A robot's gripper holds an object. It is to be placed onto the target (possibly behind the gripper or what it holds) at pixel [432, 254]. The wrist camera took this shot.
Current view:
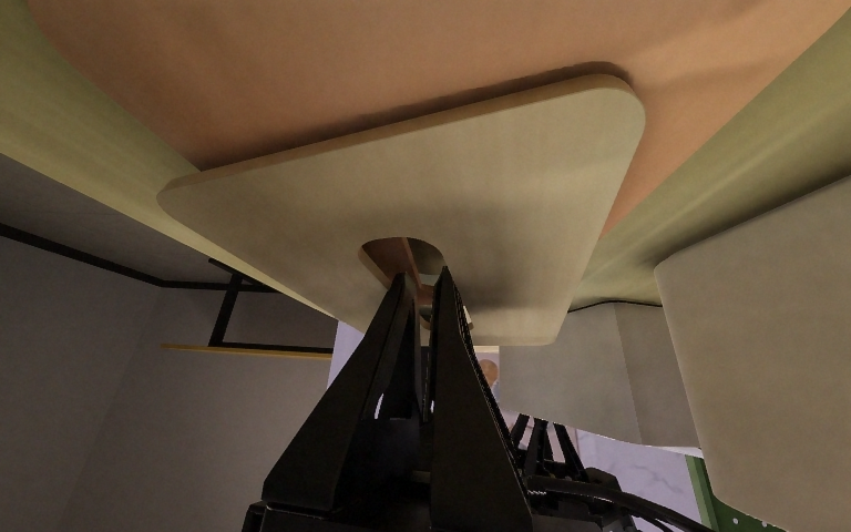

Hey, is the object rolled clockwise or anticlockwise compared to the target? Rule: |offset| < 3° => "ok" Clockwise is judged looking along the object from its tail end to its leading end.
anticlockwise

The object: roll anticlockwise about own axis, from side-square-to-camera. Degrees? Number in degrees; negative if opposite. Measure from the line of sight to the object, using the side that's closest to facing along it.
17

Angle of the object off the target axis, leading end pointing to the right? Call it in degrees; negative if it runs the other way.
0

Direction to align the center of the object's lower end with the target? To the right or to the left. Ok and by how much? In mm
right, 0.1 mm

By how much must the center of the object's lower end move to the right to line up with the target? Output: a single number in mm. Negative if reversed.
0.1

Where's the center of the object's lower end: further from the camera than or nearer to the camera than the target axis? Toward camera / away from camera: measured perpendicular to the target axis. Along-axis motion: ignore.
further

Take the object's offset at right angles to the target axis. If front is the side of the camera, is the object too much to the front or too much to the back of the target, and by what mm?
Too much to the back, 12.2 mm.

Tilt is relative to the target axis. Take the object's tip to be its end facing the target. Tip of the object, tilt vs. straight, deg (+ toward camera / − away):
-8°

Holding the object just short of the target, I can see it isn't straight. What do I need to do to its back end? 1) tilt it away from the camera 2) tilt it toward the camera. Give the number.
1

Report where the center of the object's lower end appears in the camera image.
(430, 292)

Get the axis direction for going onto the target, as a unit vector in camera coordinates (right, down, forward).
[0.06, -0.93, 0.37]

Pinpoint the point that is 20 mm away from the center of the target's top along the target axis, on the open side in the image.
(430, 301)

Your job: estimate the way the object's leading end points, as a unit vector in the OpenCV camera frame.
[0.07, -0.87, 0.49]

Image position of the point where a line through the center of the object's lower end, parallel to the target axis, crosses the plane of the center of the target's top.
(432, 265)
